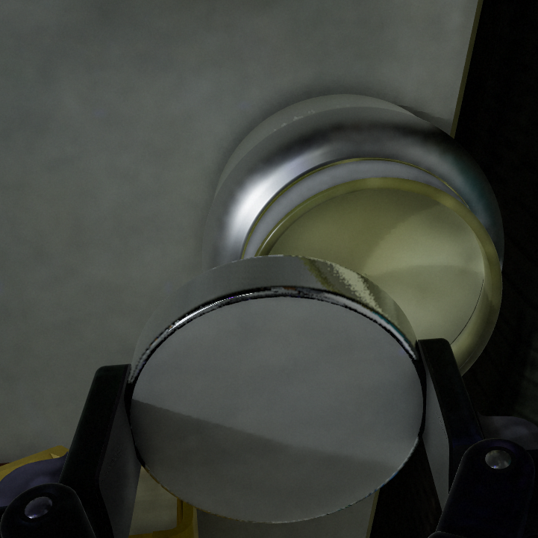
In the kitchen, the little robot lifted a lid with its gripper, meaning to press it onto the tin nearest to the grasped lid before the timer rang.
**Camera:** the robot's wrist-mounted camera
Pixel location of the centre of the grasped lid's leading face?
[279, 377]
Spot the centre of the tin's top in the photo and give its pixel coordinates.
[376, 305]
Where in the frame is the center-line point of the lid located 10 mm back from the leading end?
[280, 407]
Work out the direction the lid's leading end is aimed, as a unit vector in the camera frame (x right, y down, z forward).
[-0.12, -0.48, 0.87]
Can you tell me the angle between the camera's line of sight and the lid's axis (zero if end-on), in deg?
38
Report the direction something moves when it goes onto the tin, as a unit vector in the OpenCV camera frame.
[-0.19, -0.37, 0.91]
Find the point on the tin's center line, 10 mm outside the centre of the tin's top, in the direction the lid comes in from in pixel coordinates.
[385, 326]
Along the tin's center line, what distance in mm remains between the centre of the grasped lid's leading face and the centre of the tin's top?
5.6 mm
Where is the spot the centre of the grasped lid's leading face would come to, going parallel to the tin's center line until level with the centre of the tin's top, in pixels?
[278, 364]
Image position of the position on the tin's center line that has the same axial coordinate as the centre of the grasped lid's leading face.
[381, 316]
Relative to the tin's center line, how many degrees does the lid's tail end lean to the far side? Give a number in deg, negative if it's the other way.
+6
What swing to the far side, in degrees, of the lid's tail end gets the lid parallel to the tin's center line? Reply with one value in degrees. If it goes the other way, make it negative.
-6
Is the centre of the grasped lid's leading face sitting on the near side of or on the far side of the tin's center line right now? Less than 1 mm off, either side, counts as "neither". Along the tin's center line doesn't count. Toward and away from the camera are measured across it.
far side
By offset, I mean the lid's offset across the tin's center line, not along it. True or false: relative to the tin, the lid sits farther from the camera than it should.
True
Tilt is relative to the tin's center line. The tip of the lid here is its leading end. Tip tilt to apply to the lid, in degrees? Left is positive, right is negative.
+5°
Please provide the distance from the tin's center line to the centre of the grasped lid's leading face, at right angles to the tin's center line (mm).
26.6
